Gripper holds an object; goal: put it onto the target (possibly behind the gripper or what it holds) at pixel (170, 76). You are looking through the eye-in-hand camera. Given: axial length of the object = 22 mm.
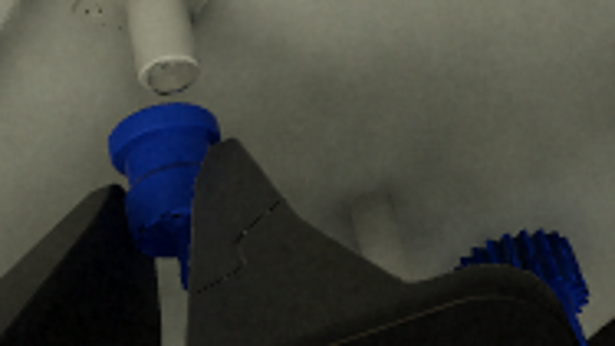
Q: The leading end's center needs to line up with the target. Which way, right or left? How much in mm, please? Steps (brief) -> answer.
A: Leading end at (161, 131), target at (170, 76)
Gap along the axis ≈ 8.1 mm
Pushed straight on, it lands at (152, 81)
Its miss has a component of 18.3 px left
Scale that way ≈ 7.55 px/mm
Offset = 18.3 / 7.55 = 2.4 mm
Final answer: 2.4 mm right

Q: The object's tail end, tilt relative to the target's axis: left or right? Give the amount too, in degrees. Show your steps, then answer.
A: Leading end at (161, 131)
10 mm back along its center line: (177, 199)
If it were straight, that would be at (174, 196)
The difference has a component of 2.8 px right
At about 7.99 px/mm, that's 2.8 / 7.99 = 0.4 mm
Its tail end leans asin(0.4 / 10) = 2° that way, so its leading end points left
Final answer: 2° right

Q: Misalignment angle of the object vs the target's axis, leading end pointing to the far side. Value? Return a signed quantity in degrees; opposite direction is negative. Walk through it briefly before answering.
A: If it were straight, the object would be seen about 55° from end-on
It's seen about 61° from end-on
Its tail end leans 61 - 55 = 6° to the far side, so its leading end points to the near side
Final answer: -6

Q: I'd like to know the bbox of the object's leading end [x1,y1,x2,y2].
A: [106, 100, 216, 160]

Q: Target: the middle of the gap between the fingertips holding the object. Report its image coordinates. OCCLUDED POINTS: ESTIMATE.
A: (186, 181)

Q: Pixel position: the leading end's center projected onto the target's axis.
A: (179, 126)

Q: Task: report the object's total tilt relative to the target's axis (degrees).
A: 6
